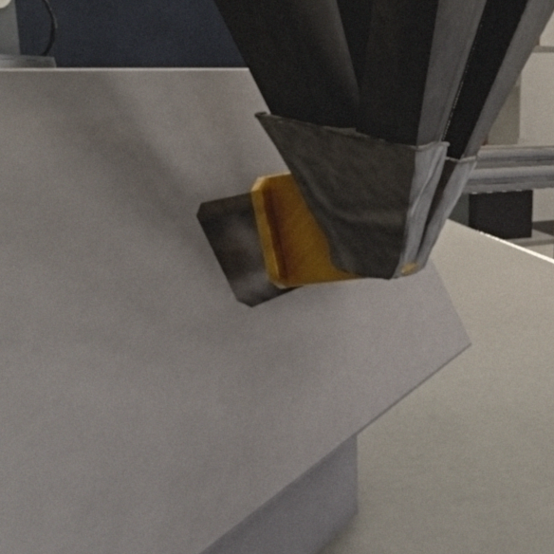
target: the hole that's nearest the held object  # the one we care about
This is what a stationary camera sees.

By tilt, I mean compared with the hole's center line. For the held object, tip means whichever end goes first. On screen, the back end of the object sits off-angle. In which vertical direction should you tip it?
Up
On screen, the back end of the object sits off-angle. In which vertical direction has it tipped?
Down
